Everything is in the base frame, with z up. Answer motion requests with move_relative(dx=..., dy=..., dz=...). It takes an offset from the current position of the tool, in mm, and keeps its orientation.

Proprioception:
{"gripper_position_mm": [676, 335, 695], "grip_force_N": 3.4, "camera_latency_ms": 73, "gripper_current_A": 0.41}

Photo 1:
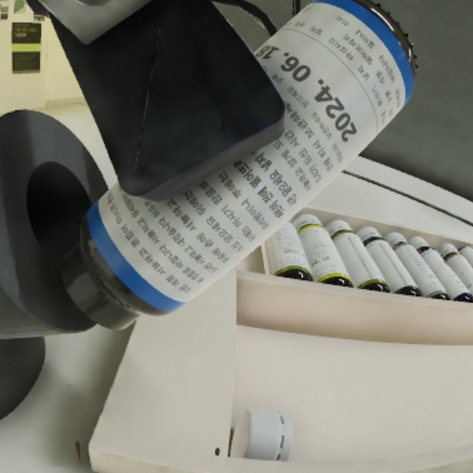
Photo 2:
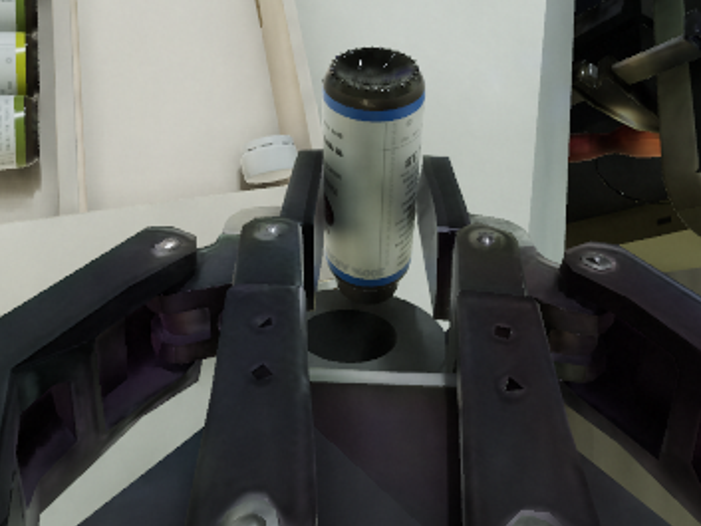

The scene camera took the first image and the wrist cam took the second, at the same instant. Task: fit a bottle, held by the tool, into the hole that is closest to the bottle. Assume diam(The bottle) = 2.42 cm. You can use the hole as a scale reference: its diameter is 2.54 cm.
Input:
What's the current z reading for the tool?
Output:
695

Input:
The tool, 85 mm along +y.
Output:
move_relative(dx=0, dy=85, dz=0)
